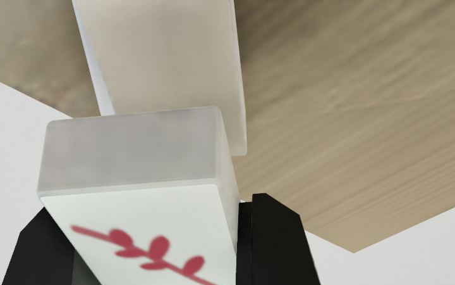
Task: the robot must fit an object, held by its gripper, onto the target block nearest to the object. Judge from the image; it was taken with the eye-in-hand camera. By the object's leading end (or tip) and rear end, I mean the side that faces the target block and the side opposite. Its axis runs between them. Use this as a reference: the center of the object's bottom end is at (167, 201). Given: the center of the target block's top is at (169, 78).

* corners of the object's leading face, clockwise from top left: (43, 117), (220, 102), (254, 259), (132, 266)
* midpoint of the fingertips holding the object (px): (170, 222)
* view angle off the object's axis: 60.1°
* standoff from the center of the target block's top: 26.1 mm
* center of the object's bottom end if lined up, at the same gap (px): (165, 177)
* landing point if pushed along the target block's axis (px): (171, 103)
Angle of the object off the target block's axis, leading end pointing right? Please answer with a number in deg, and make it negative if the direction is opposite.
0.2
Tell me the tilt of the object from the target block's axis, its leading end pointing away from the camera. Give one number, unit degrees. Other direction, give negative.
-2.9
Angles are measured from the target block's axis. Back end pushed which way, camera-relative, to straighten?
Toward the camera.
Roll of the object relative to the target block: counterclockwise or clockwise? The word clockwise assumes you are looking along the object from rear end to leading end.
counterclockwise
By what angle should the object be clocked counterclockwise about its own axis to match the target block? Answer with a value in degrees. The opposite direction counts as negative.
-2.1
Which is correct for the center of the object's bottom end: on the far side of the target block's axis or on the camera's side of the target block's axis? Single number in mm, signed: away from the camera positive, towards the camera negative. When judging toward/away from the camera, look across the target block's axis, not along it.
8.3
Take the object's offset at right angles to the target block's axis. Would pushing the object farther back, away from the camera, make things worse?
Yes
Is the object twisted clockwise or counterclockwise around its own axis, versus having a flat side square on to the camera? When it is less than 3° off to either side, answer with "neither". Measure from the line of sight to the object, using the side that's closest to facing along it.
counterclockwise
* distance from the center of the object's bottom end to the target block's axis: 8.3 mm
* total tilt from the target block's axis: 2.9°
